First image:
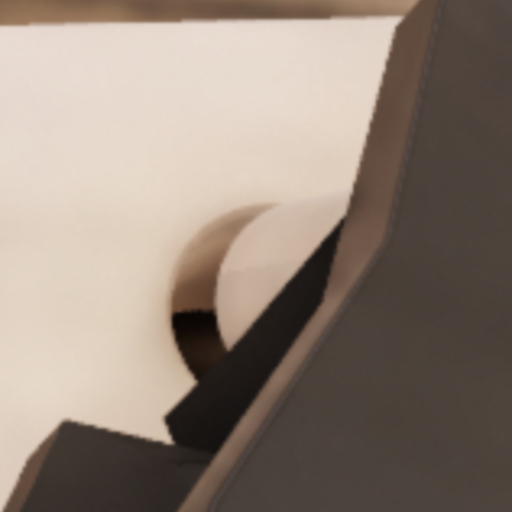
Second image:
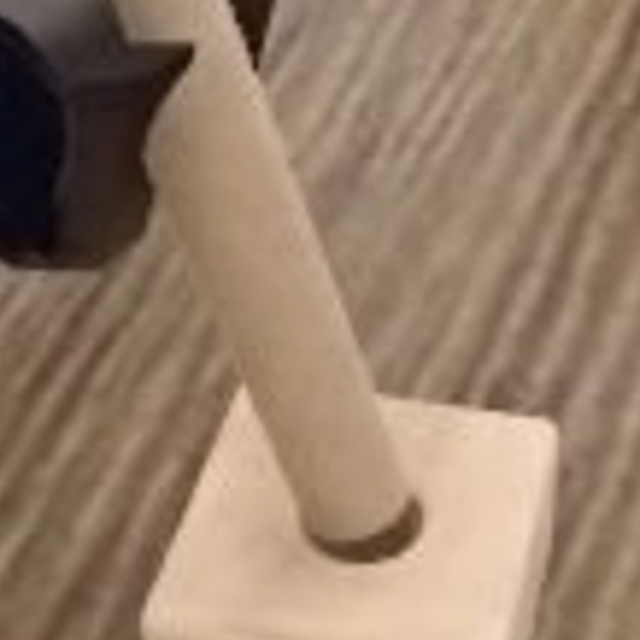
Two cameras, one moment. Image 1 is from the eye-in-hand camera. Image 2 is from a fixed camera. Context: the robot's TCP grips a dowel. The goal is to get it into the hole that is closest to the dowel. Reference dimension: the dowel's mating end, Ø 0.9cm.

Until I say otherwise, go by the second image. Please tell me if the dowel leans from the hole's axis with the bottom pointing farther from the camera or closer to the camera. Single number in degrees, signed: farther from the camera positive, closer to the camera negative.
-2
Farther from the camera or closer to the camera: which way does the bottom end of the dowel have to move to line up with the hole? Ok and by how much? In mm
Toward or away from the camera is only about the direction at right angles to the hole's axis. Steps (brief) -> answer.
The second image: bottom at (356, 502), hole at (362, 515)
The first image: bottom at (314, 303), hole at (283, 312)
Let g be the gap along the axis, d the offset away from the second image's camera, and s the offset to the right in the second image
s ≈ -0.5 mm
In the second image it looks 1.0 mm out along the axis: 0.71 g + 0.7 d = 1.0
In the first image it looks 1.1 mm out along the axis: 0.39 g - 0.79 d + 0.47 s = 1.1
Solving: g = 2.1 mm, d = -0.7 mm
Answer: Farther, 0.7 mm
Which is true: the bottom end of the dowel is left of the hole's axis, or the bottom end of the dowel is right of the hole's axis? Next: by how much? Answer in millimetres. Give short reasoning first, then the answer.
Bottom at (356, 502), hole at (362, 515)
Gap along the axis ≈ 2.1 mm
Pushed straight in, it lands at (356, 521)
Its miss has a component of 5.9 px left
Scale that way ≈ 12.32 px/mm
Offset = 5.9 / 12.32 = 0.5 mm
Answer: Left, 0.5 mm
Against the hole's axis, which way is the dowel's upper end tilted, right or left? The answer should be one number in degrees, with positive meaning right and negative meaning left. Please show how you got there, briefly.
Bottom at (356, 502)
30 mm back along its center line: (232, 184)
If it were straight, that would be at (344, 177)
The difference has a component of 112.8 px left
At about 14.92 px/mm, that's 112.8 / 14.92 = 7.6 mm
Its upper end leans asin(7.6 / 30) = 15° that way, so its bottom points right
Answer: -15
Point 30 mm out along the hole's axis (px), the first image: (501, 48)
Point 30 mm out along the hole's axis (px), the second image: (352, 198)
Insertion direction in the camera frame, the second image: [0.00, 0.61, 0.80]
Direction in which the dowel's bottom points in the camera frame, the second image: [0.25, 0.60, 0.76]
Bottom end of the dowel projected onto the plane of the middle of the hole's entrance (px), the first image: (301, 317)
